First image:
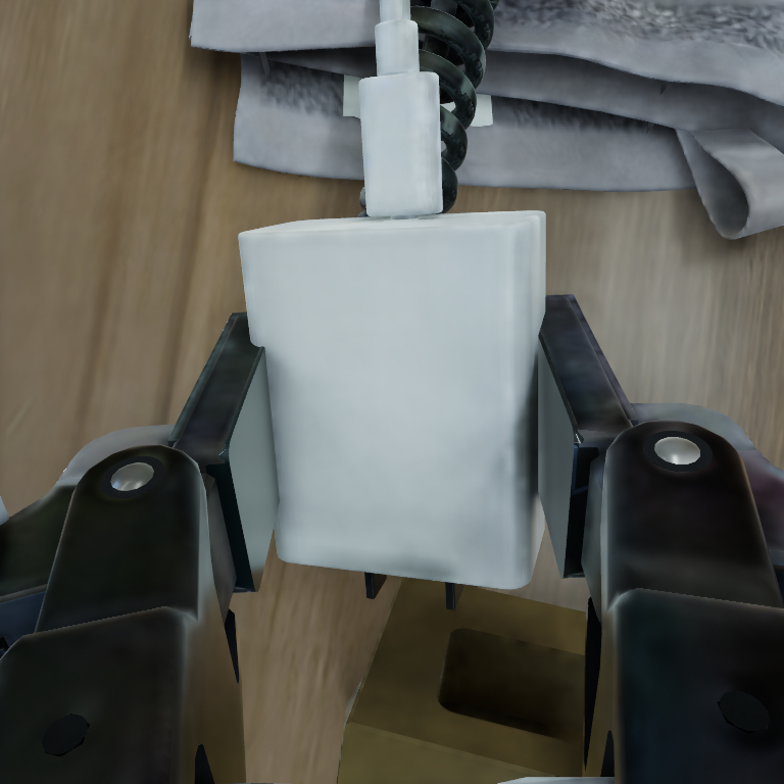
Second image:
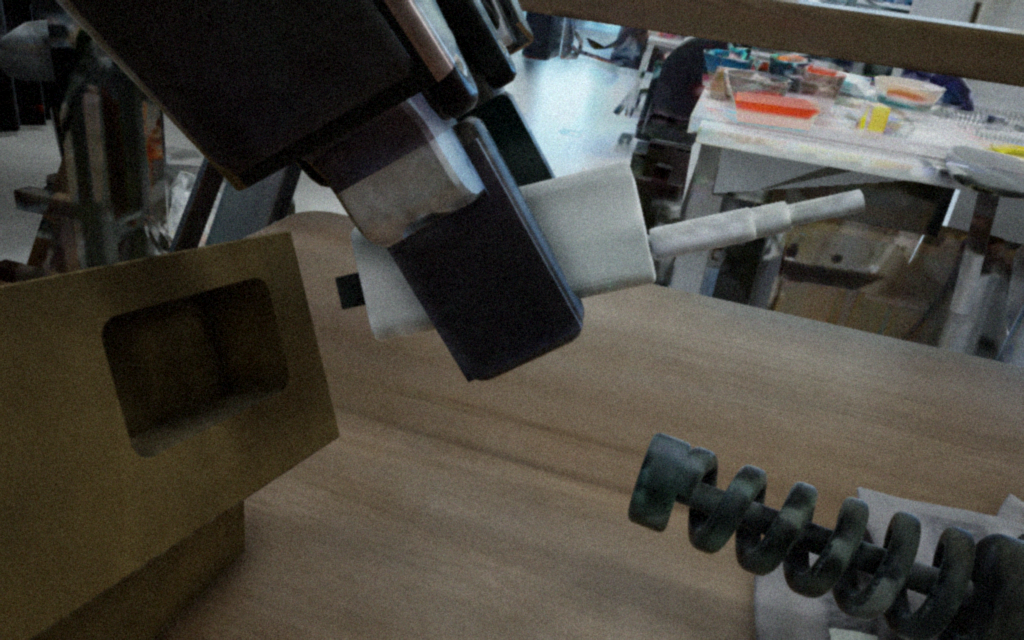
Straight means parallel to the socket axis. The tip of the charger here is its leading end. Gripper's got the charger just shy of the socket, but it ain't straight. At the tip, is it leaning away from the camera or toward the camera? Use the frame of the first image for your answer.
Away
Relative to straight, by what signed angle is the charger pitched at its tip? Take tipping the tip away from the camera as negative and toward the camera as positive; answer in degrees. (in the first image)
-3°
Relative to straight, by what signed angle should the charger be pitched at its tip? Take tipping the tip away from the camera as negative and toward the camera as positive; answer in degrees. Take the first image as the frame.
+3°
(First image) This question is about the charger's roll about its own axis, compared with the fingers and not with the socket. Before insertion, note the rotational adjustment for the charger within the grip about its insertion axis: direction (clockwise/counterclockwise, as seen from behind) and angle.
Counterclockwise, 17°
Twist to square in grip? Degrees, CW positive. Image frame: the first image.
-17°
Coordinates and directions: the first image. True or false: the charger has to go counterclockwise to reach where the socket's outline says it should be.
True.
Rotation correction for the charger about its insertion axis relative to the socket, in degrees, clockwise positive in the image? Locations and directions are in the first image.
-7
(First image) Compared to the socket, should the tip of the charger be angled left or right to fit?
Left.
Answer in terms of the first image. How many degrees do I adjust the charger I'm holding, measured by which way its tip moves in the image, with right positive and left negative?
-11°
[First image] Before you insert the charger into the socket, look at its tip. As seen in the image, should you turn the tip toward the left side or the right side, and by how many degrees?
The left side, 11 degrees
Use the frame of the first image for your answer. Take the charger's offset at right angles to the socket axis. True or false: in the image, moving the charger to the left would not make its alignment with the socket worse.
False
